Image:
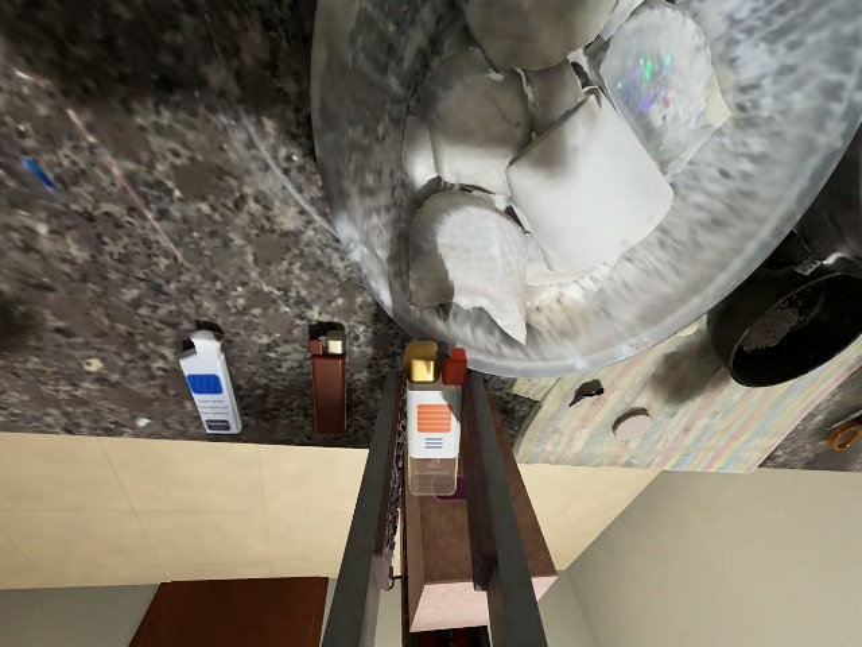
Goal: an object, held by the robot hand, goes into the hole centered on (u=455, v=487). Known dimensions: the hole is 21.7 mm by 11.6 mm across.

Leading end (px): (432, 487)
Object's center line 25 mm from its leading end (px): (433, 447)
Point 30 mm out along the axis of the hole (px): (468, 448)
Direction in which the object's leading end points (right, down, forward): [-0.01, 0.88, 0.47]
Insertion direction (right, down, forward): [-0.14, 0.85, 0.51]
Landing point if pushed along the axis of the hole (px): (427, 506)
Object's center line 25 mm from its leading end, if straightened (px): (441, 450)

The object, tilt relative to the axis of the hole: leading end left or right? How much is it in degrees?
Right, 8 degrees

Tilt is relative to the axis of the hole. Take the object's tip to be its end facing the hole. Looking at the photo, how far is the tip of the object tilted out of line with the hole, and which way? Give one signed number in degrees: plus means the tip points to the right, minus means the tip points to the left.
8°

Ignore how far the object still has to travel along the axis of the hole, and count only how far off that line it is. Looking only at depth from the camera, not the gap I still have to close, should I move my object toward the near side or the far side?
Toward the far side.

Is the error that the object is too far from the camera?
No

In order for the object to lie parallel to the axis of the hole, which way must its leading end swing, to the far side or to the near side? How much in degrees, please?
Far side, 1 degree

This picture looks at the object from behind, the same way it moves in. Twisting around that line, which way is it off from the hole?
Clockwise.

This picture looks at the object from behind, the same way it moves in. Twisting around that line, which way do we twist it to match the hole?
Counterclockwise.
